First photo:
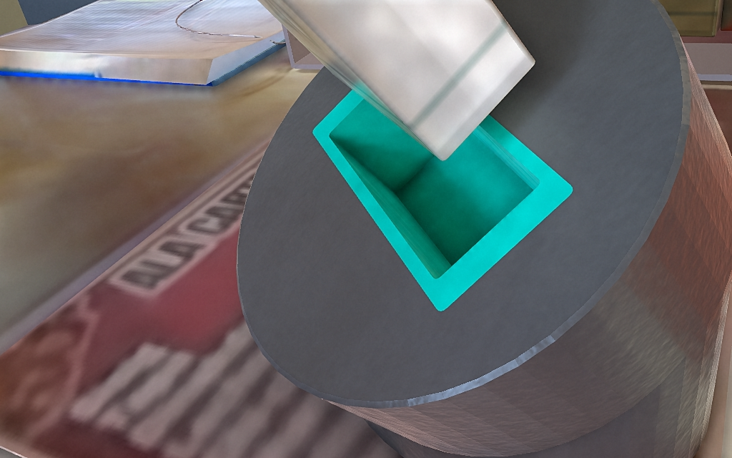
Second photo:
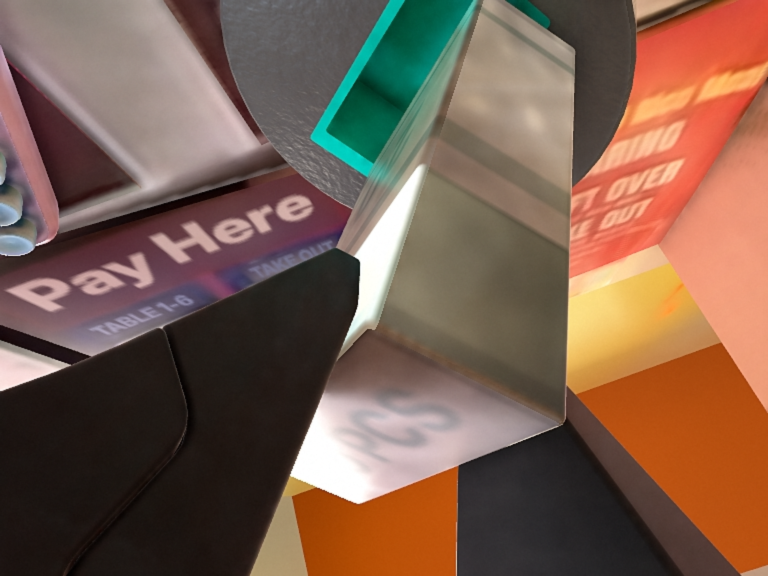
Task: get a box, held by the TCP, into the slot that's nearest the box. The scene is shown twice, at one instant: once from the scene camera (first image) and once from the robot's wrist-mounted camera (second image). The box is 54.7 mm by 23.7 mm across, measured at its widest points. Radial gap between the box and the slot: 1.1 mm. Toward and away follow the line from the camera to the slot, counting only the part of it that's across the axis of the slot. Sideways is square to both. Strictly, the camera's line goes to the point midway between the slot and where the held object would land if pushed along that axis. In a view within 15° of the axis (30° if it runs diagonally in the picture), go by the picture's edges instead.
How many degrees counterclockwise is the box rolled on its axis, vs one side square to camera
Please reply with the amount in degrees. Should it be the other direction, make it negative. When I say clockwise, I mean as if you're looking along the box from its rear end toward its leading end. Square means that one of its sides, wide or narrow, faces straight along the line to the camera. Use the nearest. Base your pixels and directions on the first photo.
9
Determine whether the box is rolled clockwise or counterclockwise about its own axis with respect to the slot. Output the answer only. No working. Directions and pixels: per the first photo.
counterclockwise
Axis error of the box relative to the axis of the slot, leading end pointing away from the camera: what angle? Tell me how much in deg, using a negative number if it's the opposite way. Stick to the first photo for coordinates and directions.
-4
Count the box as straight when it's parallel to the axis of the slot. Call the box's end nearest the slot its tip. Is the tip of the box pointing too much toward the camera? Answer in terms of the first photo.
Yes
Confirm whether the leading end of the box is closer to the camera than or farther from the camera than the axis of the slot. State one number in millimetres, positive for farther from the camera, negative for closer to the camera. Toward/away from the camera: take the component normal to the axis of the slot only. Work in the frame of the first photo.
9
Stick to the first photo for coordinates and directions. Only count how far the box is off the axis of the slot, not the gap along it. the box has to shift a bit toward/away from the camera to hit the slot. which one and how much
toward, 9 mm
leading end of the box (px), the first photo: [418, 68]
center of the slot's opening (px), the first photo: [418, 154]
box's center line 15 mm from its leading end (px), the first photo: [374, 18]
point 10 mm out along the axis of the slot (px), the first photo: [391, 128]
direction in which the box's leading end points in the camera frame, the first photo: [0.62, 0.50, 0.61]
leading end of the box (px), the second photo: [458, 118]
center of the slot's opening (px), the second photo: [409, 90]
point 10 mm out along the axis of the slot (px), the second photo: [399, 112]
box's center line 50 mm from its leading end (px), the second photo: [414, 264]
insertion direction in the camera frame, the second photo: [0.29, -0.78, 0.56]
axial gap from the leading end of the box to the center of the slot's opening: 10 mm
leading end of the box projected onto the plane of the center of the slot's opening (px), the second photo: [465, 96]
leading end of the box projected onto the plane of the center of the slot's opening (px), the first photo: [442, 95]
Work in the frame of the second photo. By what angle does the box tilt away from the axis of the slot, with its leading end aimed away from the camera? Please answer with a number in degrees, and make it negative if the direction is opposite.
4
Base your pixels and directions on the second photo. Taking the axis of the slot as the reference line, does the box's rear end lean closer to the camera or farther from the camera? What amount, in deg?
closer, 4 degrees
